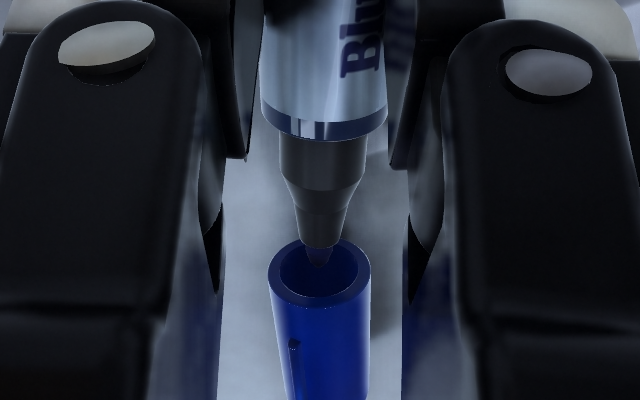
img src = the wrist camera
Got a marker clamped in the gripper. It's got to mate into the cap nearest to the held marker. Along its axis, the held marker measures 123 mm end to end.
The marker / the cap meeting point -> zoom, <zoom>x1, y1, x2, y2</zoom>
<zoom>210, 100, 430, 320</zoom>
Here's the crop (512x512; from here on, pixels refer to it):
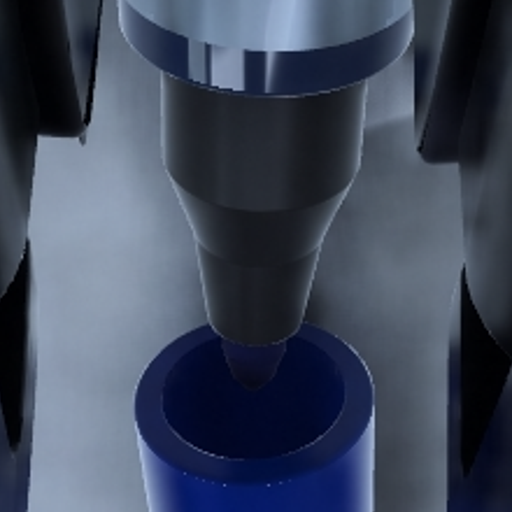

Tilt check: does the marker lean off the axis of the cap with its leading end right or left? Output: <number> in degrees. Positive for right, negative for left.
-5

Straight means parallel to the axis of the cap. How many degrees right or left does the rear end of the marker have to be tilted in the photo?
5° left.

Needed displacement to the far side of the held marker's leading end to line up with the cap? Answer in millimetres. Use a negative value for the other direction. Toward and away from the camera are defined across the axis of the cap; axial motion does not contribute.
-0.6

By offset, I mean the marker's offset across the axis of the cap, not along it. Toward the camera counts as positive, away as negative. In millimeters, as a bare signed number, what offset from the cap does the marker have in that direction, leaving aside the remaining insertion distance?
-0.6

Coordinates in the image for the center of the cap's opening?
[253, 392]

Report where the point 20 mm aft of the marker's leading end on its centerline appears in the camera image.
[261, 164]

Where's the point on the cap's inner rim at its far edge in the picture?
[248, 330]

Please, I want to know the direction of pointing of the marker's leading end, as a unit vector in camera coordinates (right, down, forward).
[-0.03, 0.79, 0.61]

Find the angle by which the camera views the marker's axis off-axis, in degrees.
46

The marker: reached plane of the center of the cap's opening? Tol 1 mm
yes

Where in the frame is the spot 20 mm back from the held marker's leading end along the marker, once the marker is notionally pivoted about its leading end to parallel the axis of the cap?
[236, 165]

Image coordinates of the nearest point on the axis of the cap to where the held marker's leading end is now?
[253, 391]

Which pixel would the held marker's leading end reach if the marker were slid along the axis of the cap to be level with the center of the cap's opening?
[252, 386]
